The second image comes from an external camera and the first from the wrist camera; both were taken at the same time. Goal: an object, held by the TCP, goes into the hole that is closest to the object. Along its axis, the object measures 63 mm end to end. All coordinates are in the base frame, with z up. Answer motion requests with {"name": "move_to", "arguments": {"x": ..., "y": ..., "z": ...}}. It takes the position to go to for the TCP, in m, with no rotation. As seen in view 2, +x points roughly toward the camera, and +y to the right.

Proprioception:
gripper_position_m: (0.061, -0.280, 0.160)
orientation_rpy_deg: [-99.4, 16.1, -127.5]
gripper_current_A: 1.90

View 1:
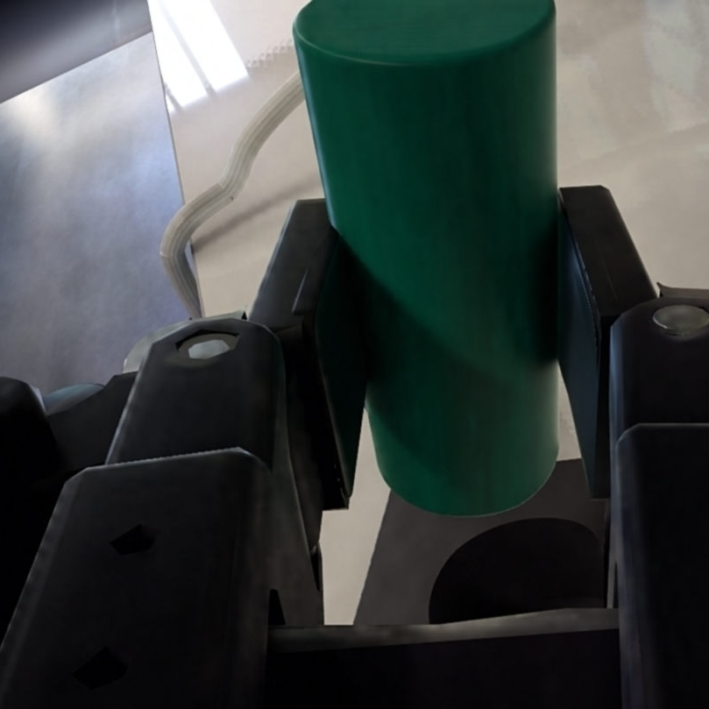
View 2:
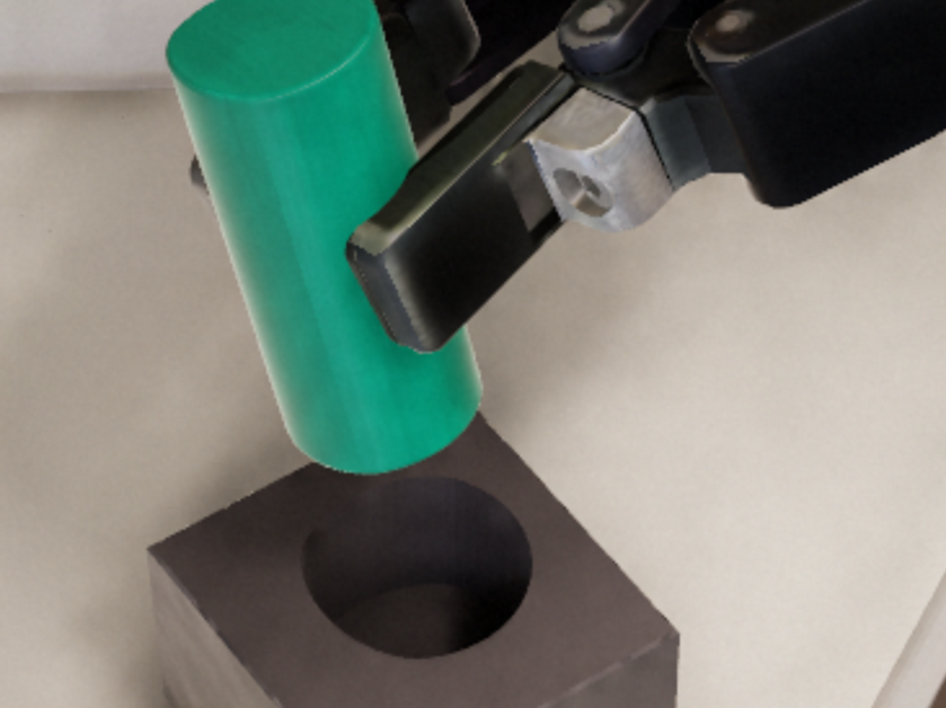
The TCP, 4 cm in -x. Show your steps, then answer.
Now at (0.061, -0.280, 0.160)
Move by (-0.040, 0.000, 0.000)
x: 0.061 - 0.040 = 0.021
y: -0.280 + 0.000 = -0.280
z: 0.160 + 0.000 = 0.160
So: {"name": "move_to", "arguments": {"x": 0.021, "y": -0.280, "z": 0.160}}
